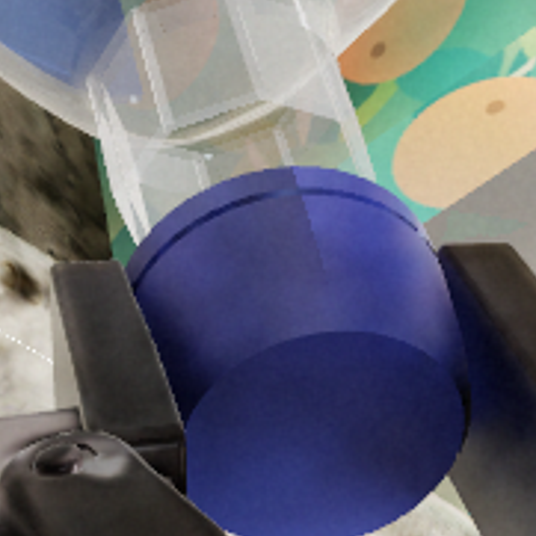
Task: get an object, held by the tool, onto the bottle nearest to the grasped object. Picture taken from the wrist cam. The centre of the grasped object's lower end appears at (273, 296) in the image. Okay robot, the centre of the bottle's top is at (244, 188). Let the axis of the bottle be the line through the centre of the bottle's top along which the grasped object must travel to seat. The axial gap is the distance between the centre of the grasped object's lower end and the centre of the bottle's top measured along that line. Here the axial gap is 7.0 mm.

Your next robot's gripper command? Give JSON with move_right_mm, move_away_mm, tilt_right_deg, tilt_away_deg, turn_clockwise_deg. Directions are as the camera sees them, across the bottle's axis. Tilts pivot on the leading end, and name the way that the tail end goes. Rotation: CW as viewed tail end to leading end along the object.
{"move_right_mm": 0.4, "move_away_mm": -8.6, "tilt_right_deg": -1, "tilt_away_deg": 12, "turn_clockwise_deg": 0}
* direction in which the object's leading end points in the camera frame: [-0.06, -0.53, 0.85]
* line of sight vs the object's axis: 39°
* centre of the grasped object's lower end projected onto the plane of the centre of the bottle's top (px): (257, 244)
